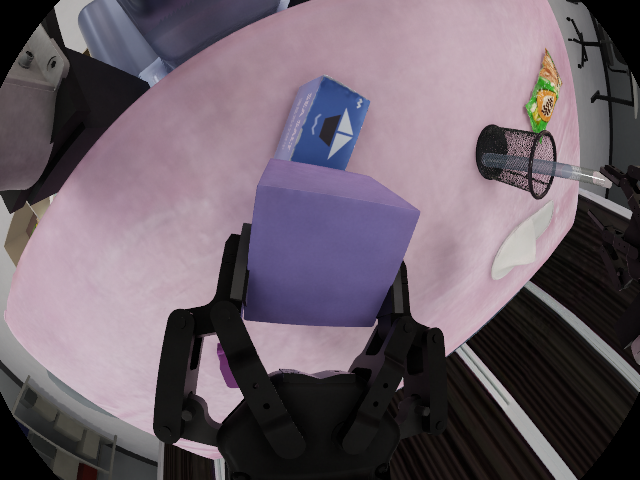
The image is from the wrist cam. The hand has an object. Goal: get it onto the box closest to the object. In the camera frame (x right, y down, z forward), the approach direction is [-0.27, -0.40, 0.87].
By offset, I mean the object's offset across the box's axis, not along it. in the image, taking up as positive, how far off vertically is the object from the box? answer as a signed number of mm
+2.9 mm
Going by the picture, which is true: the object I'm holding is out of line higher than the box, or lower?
higher
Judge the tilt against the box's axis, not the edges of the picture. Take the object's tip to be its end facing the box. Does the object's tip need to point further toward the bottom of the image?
Yes
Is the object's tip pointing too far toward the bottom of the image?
No
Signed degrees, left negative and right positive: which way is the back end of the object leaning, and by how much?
-8°
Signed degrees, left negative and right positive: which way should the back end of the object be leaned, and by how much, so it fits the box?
+8°
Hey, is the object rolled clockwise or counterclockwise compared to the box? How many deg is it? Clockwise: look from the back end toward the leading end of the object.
7° counterclockwise
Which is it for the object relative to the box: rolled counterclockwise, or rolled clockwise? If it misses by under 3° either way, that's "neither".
Counterclockwise
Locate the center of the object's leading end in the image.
x=310, y=214
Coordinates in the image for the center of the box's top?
x=302, y=208
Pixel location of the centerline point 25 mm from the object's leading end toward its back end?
x=314, y=229
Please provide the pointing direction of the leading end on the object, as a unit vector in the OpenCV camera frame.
[-0.13, -0.45, 0.88]
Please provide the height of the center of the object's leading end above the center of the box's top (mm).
25.5
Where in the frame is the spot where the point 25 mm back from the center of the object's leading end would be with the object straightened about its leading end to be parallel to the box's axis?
x=320, y=228
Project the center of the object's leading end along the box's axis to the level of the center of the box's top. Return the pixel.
x=302, y=204
